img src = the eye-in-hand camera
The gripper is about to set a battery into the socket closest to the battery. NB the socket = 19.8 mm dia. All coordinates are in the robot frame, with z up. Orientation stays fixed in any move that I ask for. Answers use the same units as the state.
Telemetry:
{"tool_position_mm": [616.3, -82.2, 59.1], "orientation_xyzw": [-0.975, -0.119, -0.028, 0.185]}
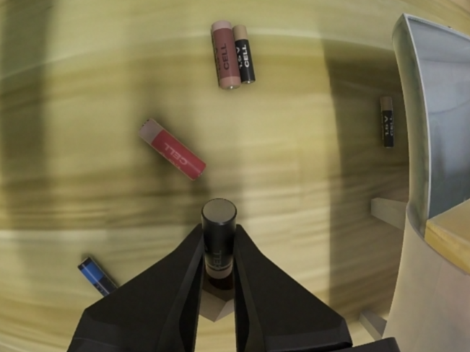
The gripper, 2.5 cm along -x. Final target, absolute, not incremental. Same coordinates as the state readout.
[591.3, -82.2, 59.1]
